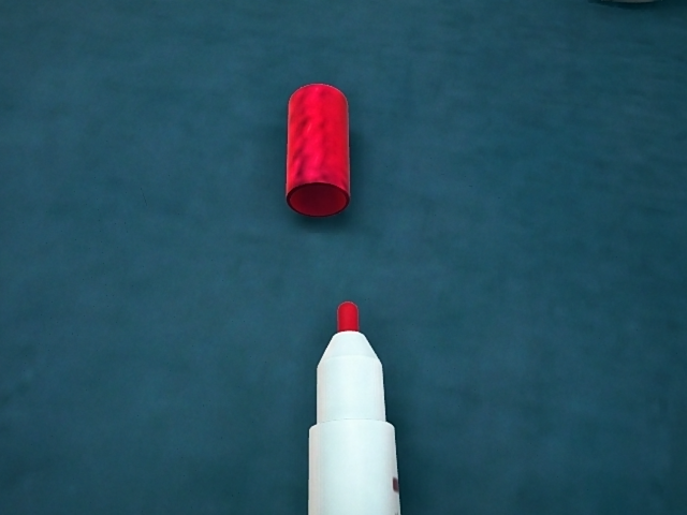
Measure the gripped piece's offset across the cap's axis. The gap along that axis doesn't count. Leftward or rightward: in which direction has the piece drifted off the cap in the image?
Rightward

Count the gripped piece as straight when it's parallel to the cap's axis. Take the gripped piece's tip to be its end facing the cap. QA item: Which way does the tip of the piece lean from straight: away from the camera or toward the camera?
The tip leans 5° away from the camera.

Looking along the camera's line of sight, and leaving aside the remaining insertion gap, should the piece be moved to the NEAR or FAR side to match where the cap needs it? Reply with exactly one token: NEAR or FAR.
FAR

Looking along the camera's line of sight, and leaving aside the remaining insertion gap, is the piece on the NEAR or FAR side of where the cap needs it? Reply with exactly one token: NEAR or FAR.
NEAR
